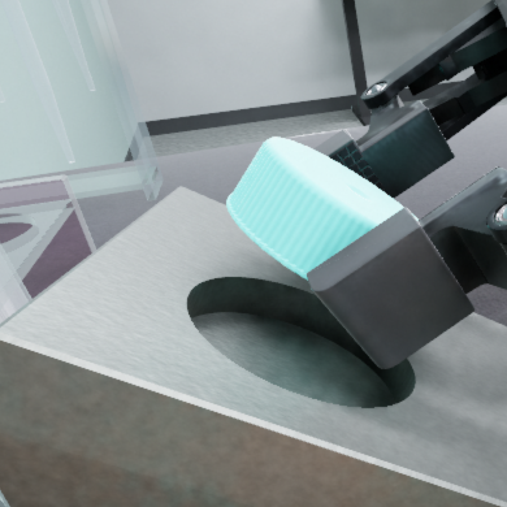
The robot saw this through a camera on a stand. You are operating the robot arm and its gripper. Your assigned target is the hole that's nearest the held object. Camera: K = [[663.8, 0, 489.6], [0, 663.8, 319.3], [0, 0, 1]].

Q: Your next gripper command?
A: Swing the held object's back end 7 degrees to the left, pivoting on its leading end. Move the held object 4.0 mm to the right and 8.1 mm nearer to the camera. Then slide it straight in.
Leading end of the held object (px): (321, 252)
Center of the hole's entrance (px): (309, 336)
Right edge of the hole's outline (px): (415, 381)
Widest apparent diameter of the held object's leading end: 208 px
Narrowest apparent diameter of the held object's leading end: 55 px
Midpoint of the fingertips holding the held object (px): (335, 252)
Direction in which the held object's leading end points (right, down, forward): [-0.57, 0.79, 0.22]
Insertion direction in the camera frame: [-0.46, 0.84, 0.27]
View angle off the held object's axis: 74 degrees
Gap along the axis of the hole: 12.2 mm
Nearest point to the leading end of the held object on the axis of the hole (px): (337, 275)
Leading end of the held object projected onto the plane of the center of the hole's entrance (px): (294, 311)
